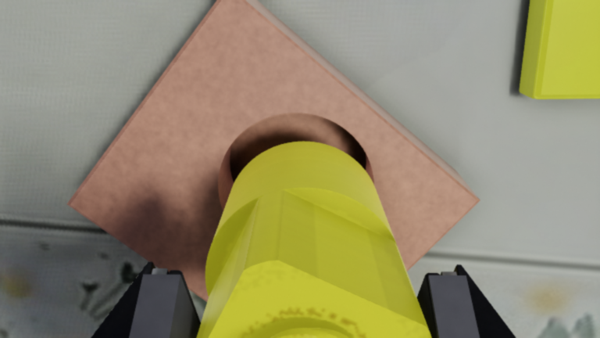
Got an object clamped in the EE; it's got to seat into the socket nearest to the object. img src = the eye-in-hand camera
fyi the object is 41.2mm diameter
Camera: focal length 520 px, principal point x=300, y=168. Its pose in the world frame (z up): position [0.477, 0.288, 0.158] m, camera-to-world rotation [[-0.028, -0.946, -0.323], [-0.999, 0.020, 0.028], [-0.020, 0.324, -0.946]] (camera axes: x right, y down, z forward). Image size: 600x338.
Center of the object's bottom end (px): x=303, y=214
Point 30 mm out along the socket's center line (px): x=292, y=238
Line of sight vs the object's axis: 23°
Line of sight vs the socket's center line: 21°
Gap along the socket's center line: 3 mm
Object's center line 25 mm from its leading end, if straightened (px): x=302, y=258
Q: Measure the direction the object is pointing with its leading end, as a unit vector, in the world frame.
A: [-0.01, 0.02, -1.00]
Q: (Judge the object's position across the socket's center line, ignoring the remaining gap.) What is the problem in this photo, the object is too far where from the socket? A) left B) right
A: B
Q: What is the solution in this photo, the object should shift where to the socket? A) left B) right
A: A
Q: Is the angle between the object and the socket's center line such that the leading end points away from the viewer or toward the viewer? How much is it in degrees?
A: 0°
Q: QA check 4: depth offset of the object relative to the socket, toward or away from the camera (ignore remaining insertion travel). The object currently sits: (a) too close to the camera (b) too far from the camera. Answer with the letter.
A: b
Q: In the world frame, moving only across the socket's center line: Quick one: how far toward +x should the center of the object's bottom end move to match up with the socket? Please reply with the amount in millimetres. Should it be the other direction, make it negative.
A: +6
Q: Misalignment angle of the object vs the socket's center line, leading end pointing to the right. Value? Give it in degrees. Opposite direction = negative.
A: -1
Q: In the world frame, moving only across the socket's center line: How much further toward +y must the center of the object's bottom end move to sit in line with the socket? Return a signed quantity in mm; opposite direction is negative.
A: +2
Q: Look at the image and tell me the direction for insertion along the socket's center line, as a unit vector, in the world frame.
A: [0.00, 0.00, -1.00]
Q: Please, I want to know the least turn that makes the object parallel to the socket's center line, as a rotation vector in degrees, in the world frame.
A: [-1, 0, 0]
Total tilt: 1°
